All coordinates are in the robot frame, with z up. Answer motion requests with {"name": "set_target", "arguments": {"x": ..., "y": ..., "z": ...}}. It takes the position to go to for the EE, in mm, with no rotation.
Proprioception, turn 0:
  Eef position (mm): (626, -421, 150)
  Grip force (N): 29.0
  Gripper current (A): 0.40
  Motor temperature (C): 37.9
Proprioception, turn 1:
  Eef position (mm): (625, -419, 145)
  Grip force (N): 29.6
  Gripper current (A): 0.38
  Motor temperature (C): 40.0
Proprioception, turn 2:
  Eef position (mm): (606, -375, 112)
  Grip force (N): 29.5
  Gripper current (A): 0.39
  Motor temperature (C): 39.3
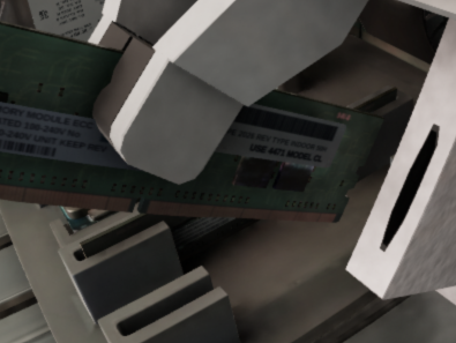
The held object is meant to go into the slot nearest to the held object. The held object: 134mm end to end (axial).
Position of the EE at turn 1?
(625, -419, 145)
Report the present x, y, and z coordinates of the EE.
(606, -375, 112)
